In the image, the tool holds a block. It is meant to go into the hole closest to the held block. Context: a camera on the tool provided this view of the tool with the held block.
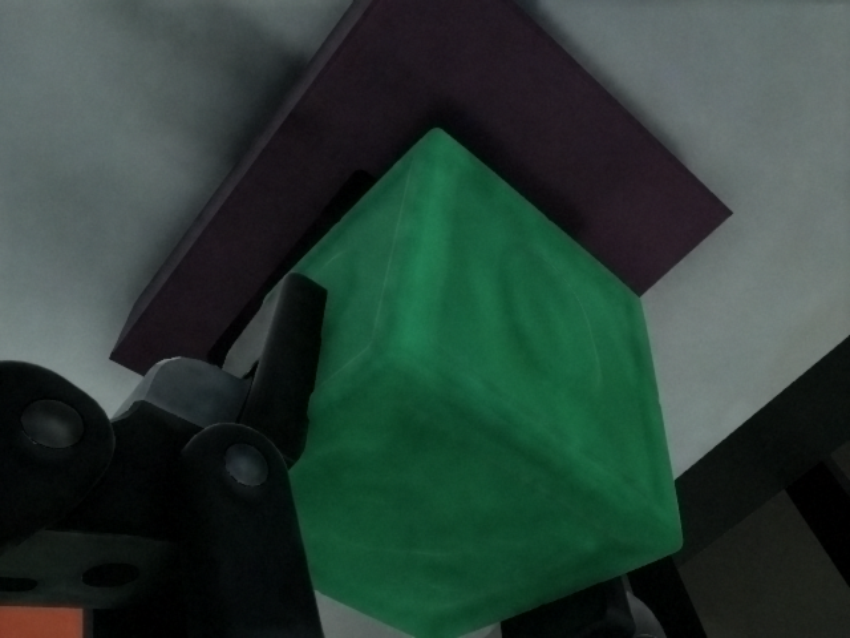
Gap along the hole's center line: 11.9 mm
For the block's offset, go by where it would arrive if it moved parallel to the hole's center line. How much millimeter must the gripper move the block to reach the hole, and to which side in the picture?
14.7 mm to the left
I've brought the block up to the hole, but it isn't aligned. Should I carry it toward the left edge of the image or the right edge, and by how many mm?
The left edge, 14.7 mm
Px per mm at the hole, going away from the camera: 3.7
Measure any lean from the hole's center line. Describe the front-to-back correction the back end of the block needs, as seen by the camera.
Leaning toward the camera
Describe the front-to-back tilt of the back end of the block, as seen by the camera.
Leaning away from the camera
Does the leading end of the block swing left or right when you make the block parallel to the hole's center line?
Left
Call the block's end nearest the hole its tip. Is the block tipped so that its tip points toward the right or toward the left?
Its tip points toward the right.
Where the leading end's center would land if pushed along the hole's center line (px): (441, 266)
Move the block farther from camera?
Yes
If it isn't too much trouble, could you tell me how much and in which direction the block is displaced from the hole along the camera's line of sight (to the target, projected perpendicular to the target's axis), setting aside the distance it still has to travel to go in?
15.9 mm toward the camera
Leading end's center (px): (447, 295)
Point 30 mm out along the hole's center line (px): (389, 426)
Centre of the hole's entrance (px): (382, 336)
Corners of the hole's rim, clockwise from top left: (359, 164), (561, 314), (400, 465), (201, 358)
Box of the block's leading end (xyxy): [263, 118, 644, 419]
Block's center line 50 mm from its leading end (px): (421, 516)
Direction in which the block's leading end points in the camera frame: [0.10, -0.67, 0.73]
